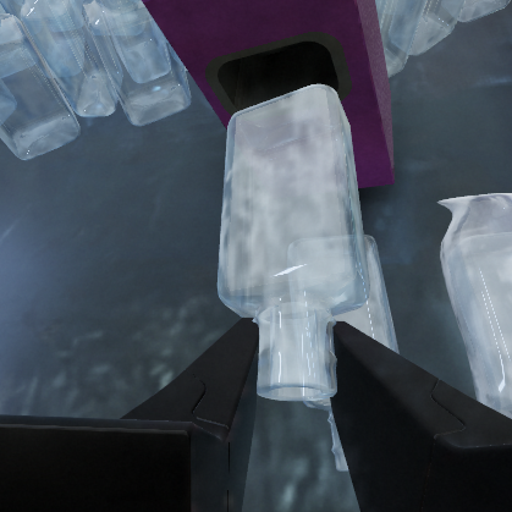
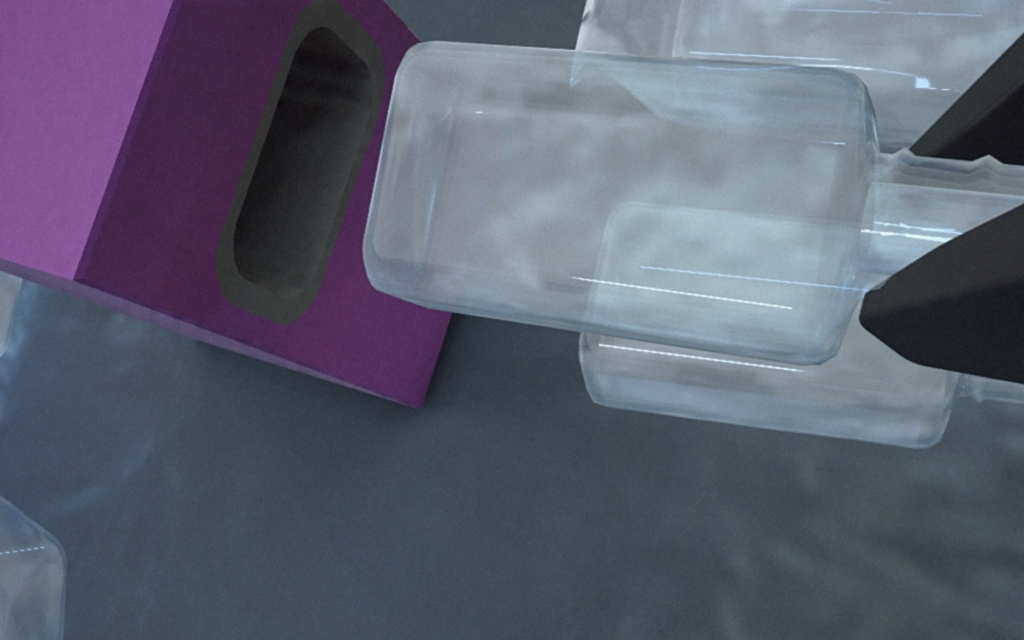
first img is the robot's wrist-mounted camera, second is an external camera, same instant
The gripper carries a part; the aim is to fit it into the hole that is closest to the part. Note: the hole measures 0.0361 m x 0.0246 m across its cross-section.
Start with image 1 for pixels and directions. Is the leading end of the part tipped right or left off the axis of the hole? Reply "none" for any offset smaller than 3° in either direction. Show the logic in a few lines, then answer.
Leading end at [287, 121]
50 mm back along its center line: [291, 265]
If it were straight, that would be at [276, 271]
The difference has a component of 14.6 px right
At about 3.92 px/mm, that's 14.6 / 3.92 = 3.7 mm
Its tail end leans asin(3.7 / 50) = 4° that way, so its leading end points left
Answer: Left
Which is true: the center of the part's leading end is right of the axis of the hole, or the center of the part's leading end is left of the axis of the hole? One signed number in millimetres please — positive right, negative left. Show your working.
Leading end at [287, 121], hole at [277, 81]
Gap along the axis ≈ 13.5 mm
Pushed straight in, it lands at [290, 88]
Its miss has a component of 13.0 px right
Scale that way ≈ 3.14 px/mm
Offset = 13.0 / 3.14 = 4.1 mm
Answer: 4.1
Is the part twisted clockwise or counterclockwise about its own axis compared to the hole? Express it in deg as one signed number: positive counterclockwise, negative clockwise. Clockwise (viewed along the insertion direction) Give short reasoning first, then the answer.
Across its leading end, its midline runs from [238, 137] to [341, 102]
Matched to the hole, that would run from [237, 135] to [342, 105]
So it's rolled about 4° counterclockwise
Answer: 4
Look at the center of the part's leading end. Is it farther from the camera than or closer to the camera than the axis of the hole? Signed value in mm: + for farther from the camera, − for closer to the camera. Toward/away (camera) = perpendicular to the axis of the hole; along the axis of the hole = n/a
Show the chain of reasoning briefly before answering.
Image 1: leading end at [287, 121], hole at [277, 81]
Image 2: leading end at [409, 175], hole at [307, 166]
Let g be the gap along the axis, d the offset away from image 1's camera, and s the offset to the right in image 1
s ≈ 4.1 mm
In image 1 it looks 11.1 mm out along the axis: 0.71 g + 0.71 d - 0.01 s = 11.1
In image 2 it looks -2.2 mm across the axis (down is positive): 0.54 d - 0.84 s = -2.2
Solving: g = 13.4 mm, d = 2.3 mm
Answer: 2.3
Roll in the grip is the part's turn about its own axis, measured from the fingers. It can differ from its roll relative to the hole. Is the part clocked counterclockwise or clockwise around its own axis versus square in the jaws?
Counterclockwise
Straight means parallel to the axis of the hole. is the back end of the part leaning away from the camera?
no
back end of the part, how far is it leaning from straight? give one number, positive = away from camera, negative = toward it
-5°
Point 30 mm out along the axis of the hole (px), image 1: [270, 159]
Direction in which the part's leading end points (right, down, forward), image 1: [0.03, -0.86, 0.51]
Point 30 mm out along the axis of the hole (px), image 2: [502, 215]
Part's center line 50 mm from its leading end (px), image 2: [766, 215]
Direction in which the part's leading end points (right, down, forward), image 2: [-0.92, -0.14, 0.37]
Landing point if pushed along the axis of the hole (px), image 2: [325, 154]
